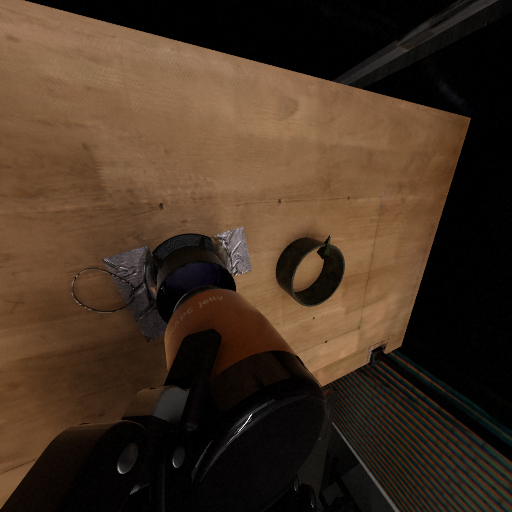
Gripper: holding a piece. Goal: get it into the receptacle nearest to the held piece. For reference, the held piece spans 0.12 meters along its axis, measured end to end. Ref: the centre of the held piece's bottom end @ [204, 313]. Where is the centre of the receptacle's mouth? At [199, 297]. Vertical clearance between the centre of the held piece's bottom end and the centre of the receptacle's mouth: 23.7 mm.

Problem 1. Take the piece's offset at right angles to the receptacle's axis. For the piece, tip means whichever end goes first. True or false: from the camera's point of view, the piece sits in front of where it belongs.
False
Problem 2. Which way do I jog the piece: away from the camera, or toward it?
toward
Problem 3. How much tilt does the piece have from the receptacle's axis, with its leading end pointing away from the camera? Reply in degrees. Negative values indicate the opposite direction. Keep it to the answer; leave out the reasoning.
2
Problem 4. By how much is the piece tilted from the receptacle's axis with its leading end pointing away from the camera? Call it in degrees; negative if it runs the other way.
2
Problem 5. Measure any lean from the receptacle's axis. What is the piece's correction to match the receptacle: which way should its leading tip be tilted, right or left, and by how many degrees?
Right, 3 degrees
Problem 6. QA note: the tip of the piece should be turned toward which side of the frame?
Right
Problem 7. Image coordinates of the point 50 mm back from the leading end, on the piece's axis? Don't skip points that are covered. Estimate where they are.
[220, 349]
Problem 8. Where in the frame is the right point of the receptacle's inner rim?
[234, 284]
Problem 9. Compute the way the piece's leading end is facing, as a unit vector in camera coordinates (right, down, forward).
[-0.44, -0.27, 0.86]
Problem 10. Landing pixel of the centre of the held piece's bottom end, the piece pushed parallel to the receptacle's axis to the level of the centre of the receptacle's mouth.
[200, 300]
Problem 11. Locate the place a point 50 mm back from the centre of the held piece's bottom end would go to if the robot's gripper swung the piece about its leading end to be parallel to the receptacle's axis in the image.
[218, 352]
